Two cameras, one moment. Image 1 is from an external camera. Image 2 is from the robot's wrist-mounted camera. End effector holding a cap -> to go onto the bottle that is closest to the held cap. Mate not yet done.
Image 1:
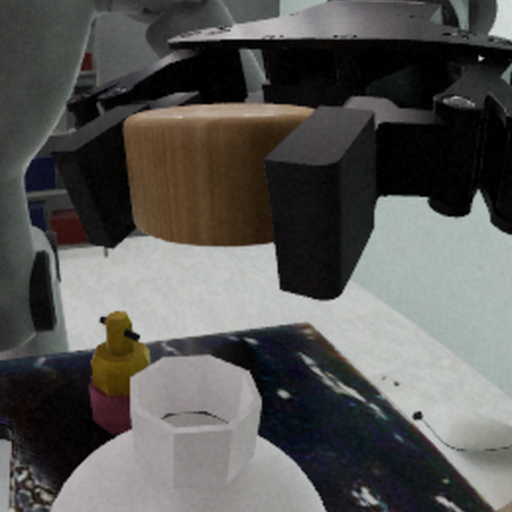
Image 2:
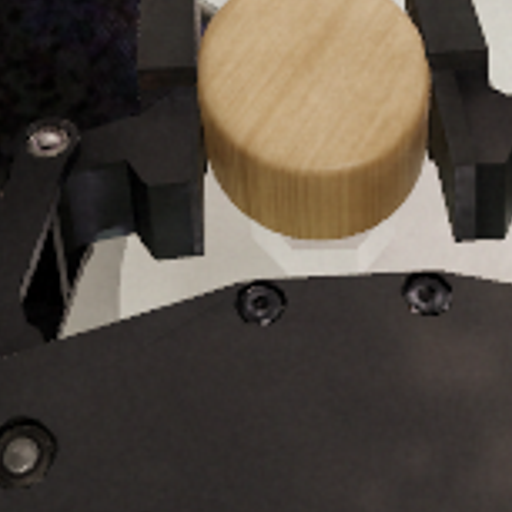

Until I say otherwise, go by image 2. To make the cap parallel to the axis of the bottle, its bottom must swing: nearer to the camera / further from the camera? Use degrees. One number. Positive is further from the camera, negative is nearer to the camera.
6.1

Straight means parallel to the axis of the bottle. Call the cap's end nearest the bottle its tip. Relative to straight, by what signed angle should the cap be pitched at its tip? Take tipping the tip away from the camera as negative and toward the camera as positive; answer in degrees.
-6.1°

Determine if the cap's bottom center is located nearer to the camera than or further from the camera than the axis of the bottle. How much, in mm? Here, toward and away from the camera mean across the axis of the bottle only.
Nearer, 7.0 mm

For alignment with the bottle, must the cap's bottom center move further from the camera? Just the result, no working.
Yes
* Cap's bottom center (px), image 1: (227, 213)
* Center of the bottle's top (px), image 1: (193, 389)
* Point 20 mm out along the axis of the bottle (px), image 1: (196, 285)
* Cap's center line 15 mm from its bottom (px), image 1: (224, 119)
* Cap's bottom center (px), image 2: (314, 131)
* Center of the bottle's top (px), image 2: (320, 172)
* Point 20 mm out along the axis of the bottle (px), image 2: (317, 114)
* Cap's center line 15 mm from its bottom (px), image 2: (311, 68)
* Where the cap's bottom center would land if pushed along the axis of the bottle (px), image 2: (318, 218)
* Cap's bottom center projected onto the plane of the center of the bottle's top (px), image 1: (219, 374)

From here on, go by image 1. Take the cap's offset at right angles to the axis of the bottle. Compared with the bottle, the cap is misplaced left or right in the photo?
Right
